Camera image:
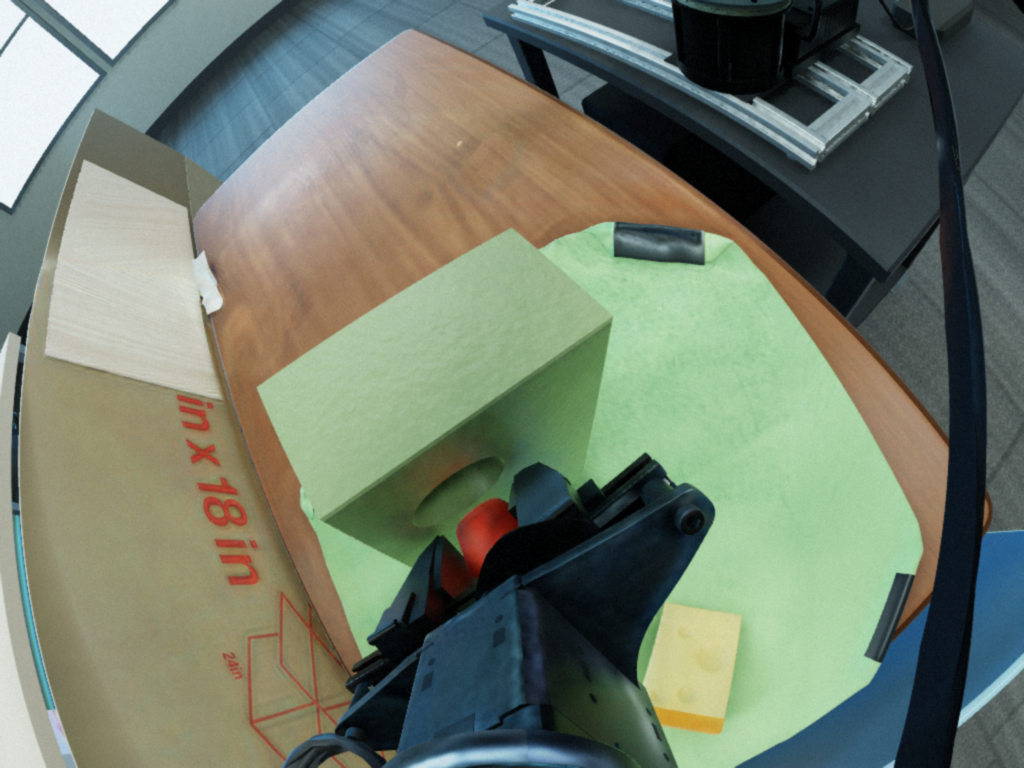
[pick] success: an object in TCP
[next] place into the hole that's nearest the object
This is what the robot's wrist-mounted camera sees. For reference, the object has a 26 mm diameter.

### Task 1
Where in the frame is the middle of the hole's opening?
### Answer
(459, 493)
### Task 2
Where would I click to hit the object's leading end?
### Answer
(472, 509)
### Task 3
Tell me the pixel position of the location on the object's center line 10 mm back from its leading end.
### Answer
(493, 534)
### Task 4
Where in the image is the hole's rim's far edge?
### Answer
(469, 506)
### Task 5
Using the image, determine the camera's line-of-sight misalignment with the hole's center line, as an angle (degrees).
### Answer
71
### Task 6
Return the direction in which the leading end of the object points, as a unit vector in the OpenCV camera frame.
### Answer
[-0.62, -0.76, 0.20]
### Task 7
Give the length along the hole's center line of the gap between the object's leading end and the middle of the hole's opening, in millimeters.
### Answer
3.1
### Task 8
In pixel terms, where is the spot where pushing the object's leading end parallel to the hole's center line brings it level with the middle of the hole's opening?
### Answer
(467, 501)
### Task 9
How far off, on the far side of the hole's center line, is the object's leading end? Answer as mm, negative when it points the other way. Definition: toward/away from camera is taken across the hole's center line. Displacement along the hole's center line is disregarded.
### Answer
9.6
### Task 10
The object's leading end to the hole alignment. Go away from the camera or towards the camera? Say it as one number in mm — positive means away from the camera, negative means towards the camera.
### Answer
-9.6
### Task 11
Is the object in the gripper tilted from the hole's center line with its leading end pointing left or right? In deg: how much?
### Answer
1° left
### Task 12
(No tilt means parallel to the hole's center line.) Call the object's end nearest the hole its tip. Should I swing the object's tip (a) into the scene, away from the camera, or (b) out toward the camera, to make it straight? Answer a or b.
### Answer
a
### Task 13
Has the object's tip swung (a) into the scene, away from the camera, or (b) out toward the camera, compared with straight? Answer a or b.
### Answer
b
